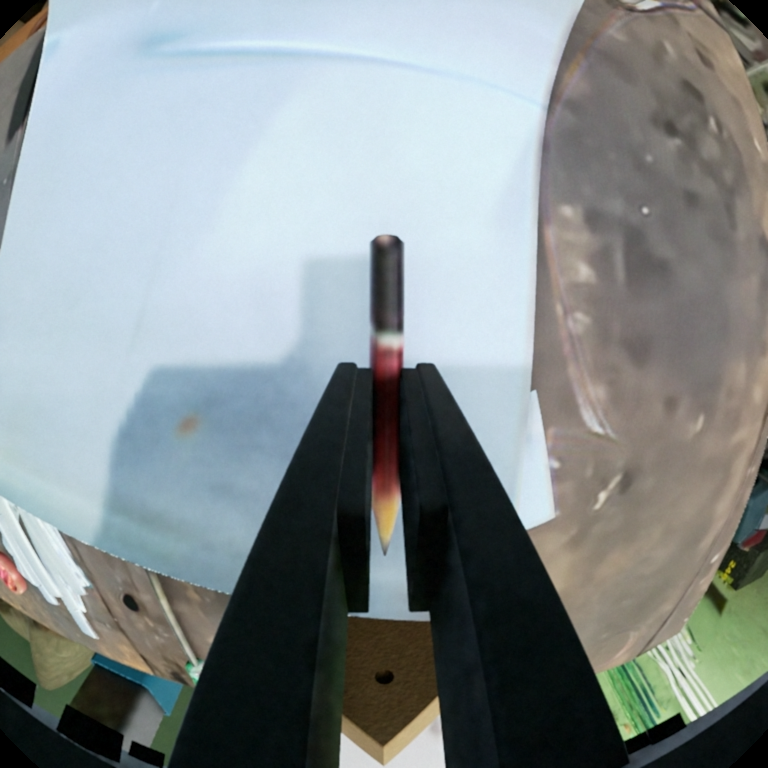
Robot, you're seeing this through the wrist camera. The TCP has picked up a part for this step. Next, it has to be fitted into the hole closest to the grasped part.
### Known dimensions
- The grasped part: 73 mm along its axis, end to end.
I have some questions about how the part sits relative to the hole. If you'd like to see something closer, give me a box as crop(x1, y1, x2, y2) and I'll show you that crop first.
crop(140, 388, 520, 768)
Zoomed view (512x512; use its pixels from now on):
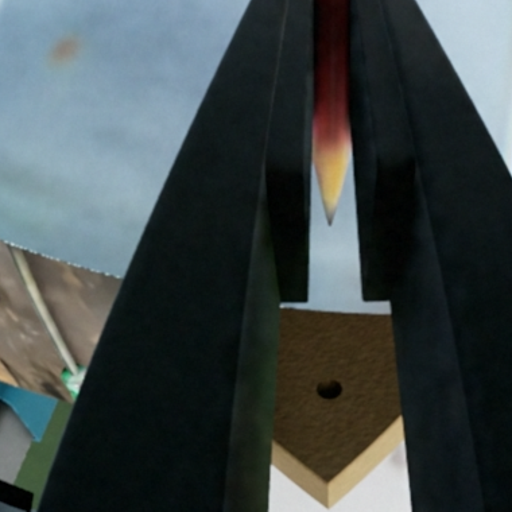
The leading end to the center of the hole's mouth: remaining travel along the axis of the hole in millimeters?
63 mm
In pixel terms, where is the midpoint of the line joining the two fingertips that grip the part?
(331, 35)
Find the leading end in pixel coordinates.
(330, 225)
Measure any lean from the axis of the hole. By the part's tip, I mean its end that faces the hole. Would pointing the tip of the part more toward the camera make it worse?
Yes
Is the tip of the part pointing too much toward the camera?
Yes
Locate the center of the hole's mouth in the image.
(329, 389)
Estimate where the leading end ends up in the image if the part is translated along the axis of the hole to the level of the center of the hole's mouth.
(330, 394)
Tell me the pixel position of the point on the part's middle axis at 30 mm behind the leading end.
(331, 68)
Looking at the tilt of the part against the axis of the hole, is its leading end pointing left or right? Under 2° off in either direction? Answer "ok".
ok
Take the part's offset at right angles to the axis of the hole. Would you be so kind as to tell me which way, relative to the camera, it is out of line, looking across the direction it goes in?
Toward the camera
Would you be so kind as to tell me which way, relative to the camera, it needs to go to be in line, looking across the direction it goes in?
Away from the camera
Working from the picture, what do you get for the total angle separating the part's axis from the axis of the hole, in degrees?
5.9°
